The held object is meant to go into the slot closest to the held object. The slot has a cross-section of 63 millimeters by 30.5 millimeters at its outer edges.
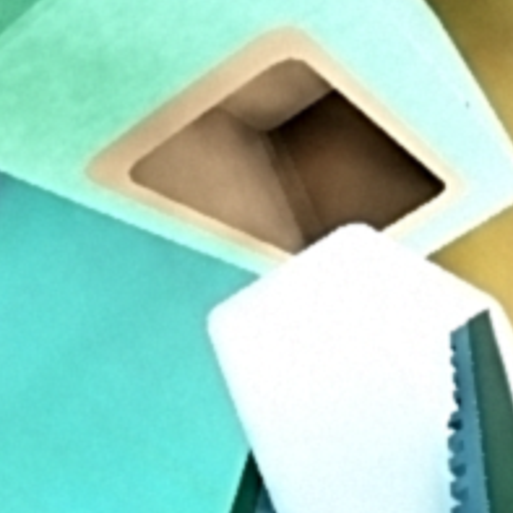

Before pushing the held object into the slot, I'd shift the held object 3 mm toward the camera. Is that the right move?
Yes. It's already straight, so go ahead.

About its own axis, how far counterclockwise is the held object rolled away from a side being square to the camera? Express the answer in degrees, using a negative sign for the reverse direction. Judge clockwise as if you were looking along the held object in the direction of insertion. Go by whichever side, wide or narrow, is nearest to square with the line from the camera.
19

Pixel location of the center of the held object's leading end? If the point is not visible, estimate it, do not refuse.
(368, 301)

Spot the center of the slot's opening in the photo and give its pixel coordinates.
(310, 182)

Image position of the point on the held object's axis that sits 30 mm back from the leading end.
(447, 475)

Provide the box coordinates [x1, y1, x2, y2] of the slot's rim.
[117, 50, 451, 268]

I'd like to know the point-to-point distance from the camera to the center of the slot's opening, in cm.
14.3 cm

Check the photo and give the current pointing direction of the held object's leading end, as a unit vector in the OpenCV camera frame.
[-0.39, -0.82, 0.42]

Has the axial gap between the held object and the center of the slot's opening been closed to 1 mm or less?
no

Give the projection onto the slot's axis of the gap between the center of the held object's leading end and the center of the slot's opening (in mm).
22 mm

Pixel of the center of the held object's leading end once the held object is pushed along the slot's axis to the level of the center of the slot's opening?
(316, 188)
